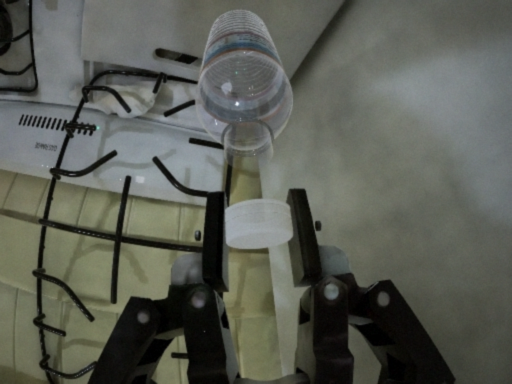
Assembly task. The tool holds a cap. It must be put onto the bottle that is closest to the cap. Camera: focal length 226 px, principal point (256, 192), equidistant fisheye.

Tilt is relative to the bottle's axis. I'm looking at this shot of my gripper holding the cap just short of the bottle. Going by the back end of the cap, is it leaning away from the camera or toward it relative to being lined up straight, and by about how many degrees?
Away from the camera, 5°
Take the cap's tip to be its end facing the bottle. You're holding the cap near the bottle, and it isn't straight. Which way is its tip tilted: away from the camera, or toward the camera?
toward
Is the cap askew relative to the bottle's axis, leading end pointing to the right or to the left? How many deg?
0°
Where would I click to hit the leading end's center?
(256, 213)
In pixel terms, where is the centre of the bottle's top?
(247, 140)
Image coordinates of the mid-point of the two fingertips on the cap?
(256, 201)
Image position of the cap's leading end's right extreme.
(290, 209)
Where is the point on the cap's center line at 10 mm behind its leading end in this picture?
(258, 236)
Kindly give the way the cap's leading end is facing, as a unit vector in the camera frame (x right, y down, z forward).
[-0.10, -0.89, 0.45]
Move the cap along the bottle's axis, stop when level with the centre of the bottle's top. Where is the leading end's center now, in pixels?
(249, 139)
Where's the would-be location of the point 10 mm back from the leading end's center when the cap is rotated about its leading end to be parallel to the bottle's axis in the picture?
(258, 235)
